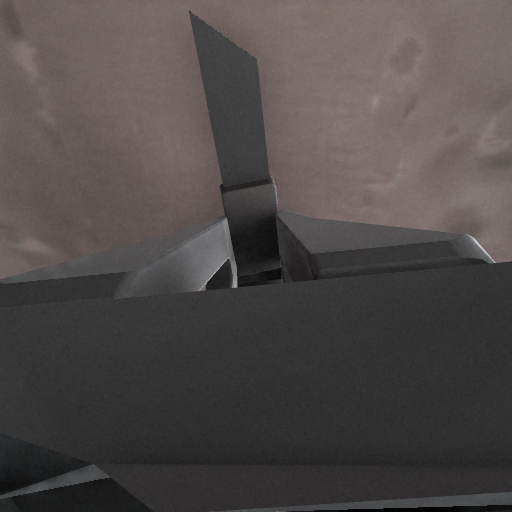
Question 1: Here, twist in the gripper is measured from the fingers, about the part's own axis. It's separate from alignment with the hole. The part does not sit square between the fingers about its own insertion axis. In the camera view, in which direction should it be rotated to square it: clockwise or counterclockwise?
Clockwise

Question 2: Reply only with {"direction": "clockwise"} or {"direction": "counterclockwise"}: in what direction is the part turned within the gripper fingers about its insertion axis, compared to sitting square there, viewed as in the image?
{"direction": "counterclockwise"}

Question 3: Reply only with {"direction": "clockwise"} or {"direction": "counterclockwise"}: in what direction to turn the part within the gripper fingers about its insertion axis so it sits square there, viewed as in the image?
{"direction": "clockwise"}

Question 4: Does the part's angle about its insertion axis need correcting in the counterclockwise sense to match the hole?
No.

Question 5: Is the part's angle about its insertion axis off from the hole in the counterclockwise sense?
Yes.
